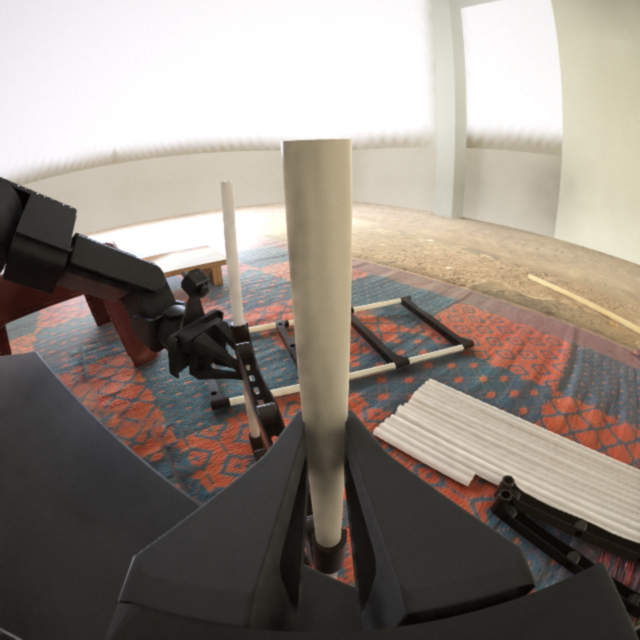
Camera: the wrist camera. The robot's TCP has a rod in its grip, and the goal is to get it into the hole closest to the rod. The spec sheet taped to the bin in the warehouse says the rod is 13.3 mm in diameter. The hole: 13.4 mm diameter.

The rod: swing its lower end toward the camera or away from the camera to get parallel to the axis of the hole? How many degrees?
toward, 7 degrees

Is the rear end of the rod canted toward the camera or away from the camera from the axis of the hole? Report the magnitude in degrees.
toward, 7 degrees

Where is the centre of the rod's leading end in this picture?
(328, 536)

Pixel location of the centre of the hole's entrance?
(329, 537)

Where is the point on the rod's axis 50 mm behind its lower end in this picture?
(327, 496)

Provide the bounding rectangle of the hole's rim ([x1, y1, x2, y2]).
[316, 527, 341, 548]

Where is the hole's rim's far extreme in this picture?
(329, 527)

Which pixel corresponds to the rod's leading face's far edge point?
(328, 525)

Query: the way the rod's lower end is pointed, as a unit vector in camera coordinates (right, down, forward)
[0.03, 0.85, 0.53]

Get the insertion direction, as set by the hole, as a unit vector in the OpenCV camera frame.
[0.01, 0.91, 0.42]

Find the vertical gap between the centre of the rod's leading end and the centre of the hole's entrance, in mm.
2 mm

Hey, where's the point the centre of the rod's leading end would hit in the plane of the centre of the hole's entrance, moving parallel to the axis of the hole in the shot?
(328, 537)

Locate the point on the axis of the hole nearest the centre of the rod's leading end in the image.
(329, 536)
